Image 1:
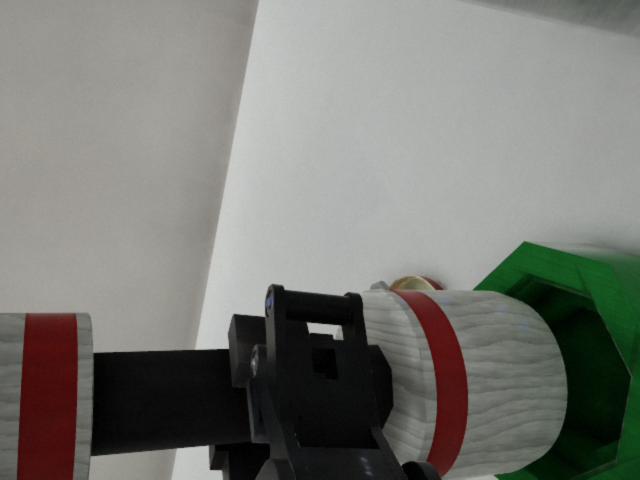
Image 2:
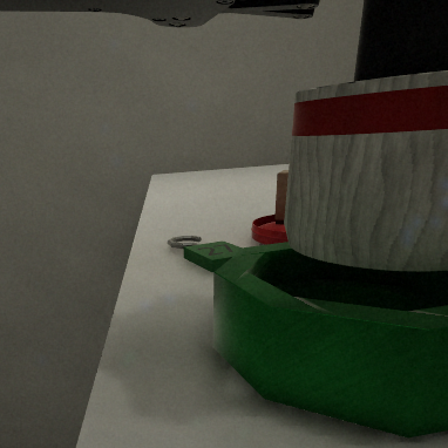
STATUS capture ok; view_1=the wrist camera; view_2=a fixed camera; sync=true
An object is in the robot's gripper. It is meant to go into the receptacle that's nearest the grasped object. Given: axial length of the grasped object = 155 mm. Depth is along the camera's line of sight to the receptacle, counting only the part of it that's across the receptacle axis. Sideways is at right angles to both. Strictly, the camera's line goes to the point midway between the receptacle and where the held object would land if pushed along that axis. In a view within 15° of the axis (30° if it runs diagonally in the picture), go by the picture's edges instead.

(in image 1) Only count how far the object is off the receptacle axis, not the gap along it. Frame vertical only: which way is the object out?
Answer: Toward the top

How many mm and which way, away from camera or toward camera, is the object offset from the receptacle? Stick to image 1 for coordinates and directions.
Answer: 8 mm away from the camera.

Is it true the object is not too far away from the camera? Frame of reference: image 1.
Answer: No
